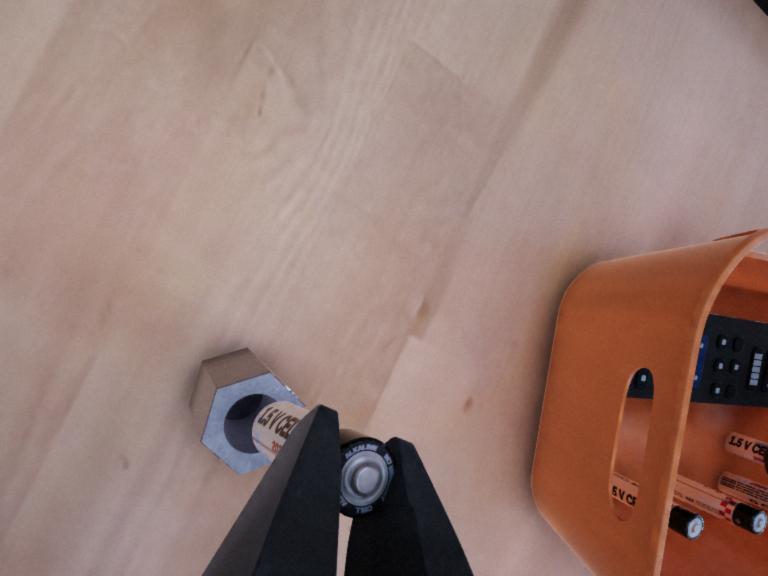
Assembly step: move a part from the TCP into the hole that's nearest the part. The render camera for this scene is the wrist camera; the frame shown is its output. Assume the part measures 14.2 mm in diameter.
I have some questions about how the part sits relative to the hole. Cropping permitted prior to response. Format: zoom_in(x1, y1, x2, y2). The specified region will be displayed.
zoom_in(170, 326, 420, 576)
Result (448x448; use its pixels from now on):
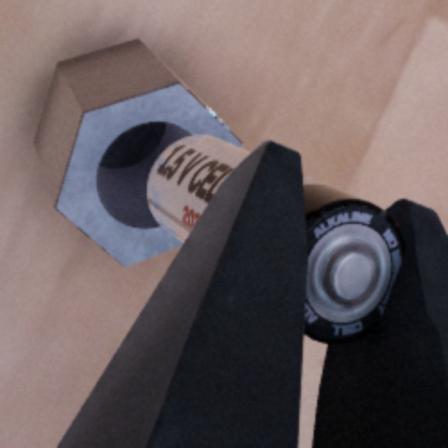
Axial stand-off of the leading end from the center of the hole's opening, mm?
16.2 mm
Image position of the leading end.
(195, 184)
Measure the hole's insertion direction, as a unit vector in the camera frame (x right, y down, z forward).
[-0.40, -0.10, 0.91]
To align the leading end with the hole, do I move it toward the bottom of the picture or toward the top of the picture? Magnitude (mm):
Down, 3.4 mm
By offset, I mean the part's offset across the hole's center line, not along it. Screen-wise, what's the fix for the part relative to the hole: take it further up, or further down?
Take it further down on the screen.
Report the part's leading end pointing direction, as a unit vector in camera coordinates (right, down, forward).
[-0.47, 0.04, 0.88]
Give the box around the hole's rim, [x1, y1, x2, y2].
[96, 121, 206, 228]
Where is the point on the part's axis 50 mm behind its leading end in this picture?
(353, 275)
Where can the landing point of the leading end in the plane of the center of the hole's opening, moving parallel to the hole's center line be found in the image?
(170, 151)
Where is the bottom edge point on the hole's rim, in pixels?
(153, 228)
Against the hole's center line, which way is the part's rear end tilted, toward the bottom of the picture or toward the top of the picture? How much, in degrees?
Up, 8 degrees
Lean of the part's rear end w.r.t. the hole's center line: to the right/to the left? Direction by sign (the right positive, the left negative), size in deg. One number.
5
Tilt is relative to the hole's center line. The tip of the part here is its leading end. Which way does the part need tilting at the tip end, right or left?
Right
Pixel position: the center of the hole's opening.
(152, 175)
